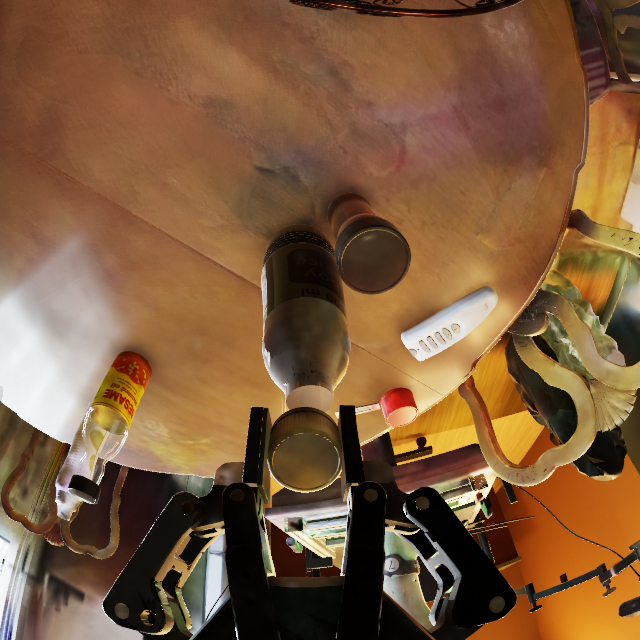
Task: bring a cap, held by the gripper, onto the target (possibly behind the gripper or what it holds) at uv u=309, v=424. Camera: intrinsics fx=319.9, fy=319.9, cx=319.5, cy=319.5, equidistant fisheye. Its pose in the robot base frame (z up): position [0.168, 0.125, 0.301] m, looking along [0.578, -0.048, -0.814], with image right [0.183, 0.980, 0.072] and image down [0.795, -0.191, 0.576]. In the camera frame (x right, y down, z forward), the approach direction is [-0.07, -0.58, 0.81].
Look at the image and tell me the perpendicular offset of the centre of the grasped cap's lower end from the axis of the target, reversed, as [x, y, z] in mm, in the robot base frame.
[0.4, 2.6, 0.0]
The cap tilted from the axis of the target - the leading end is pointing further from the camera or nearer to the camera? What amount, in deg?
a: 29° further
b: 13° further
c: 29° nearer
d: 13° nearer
a
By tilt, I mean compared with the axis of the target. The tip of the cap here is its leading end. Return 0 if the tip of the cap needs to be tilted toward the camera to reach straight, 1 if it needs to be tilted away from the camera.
0
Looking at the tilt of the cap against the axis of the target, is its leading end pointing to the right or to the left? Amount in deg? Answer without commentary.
0°
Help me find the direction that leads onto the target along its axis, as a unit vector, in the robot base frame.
[0.00, 0.00, -1.00]
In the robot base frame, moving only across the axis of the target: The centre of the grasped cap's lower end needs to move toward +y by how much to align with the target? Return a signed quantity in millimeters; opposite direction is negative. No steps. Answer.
3
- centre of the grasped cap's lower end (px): (304, 439)
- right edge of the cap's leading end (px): (340, 437)
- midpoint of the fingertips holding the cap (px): (304, 418)
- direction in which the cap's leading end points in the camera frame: [-0.06, -0.11, 0.99]
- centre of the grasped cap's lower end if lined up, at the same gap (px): (310, 439)
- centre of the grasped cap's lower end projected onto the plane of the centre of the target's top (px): (304, 424)
